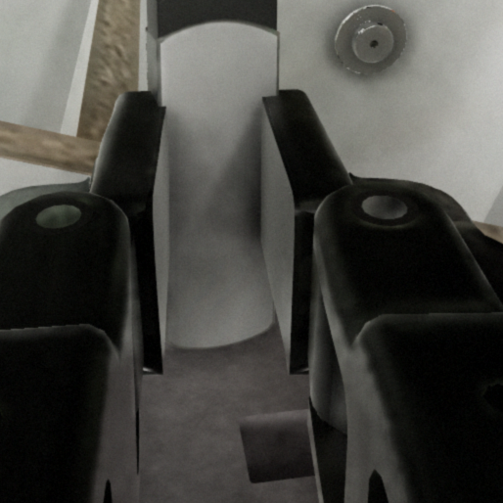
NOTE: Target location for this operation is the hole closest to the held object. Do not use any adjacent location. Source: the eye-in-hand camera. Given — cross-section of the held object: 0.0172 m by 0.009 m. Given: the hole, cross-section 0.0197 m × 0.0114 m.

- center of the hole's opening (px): [309, 440]
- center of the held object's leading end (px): [214, 331]
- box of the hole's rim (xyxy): [237, 402, 385, 484]
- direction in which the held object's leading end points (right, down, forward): [0.00, 0.96, 0.29]
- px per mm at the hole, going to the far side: 5.7
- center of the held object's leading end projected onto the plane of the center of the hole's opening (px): [213, 374]
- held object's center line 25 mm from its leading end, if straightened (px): [215, 199]
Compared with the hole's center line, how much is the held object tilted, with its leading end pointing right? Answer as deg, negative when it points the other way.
2
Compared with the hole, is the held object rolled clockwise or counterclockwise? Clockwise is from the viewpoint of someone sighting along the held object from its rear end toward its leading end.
counterclockwise
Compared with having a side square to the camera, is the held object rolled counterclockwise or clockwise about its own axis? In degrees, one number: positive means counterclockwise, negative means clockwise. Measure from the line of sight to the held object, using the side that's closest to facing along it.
14
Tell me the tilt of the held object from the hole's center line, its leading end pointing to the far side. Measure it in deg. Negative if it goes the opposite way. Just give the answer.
-10
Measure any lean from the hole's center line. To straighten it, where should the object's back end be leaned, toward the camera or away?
It should be leaned toward the camera.
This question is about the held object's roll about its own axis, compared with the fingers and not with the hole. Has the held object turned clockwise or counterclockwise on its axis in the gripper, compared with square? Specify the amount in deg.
13° counterclockwise
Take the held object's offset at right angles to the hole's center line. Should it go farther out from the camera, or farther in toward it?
Farther in toward the camera, 11.6 mm.
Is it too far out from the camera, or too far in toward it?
Too far out from the camera, 11.6 mm.
